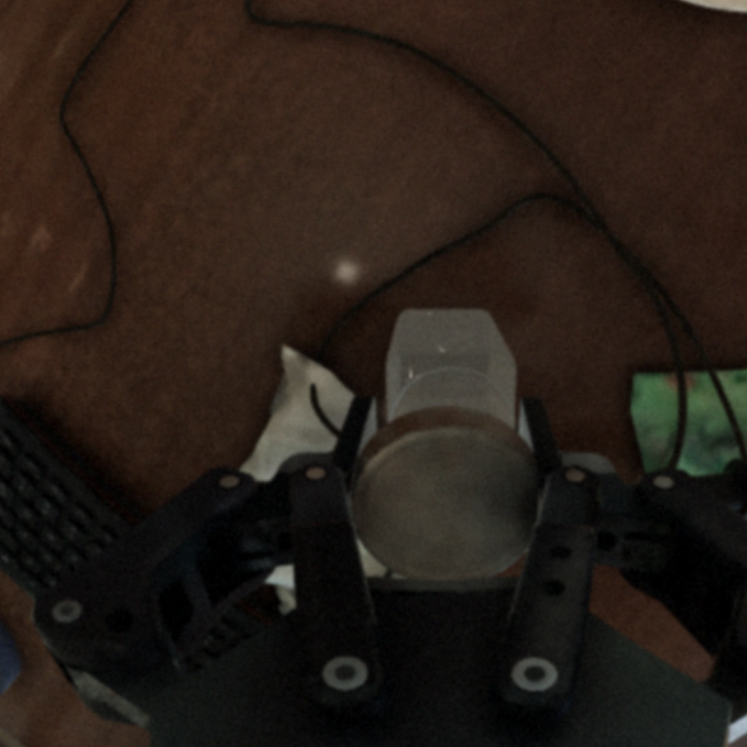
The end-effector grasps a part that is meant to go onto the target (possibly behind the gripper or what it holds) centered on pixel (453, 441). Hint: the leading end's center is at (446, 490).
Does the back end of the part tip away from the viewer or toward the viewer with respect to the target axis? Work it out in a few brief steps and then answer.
If it were straight, the part would be seen about 28° from end-on
It's seen about 31° from end-on
Its back end leans 31 - 28 = 3° away from the viewer, so its leading end points toward the viewer
Answer: away
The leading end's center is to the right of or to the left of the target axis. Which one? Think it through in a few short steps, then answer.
Leading end at (446, 490), target at (453, 441)
Gap along the axis ≈ 30.8 mm
Pushed straight on, it lands at (446, 441)
Its miss has a component of 7.2 px to the left
Scale that way ≈ 3.49 px/mm
Offset = 7.2 / 3.49 = 2.1 mm
Answer: left
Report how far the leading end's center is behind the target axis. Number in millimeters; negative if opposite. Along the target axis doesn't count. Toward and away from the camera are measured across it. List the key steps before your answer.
Leading end at (446, 490), target at (453, 441)
Gap along the axis ≈ 30.8 mm
Pushed straight on, it lands at (446, 441)
Its miss has a component of 0.4 px away from the viewer
Scale that way ≈ 3.14 px/mm
Offset = 0.4 / 3.14 = 0.1 mm
Answer: 0.1
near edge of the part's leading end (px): (444, 405)
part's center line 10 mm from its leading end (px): (446, 512)
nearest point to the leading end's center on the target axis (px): (455, 489)
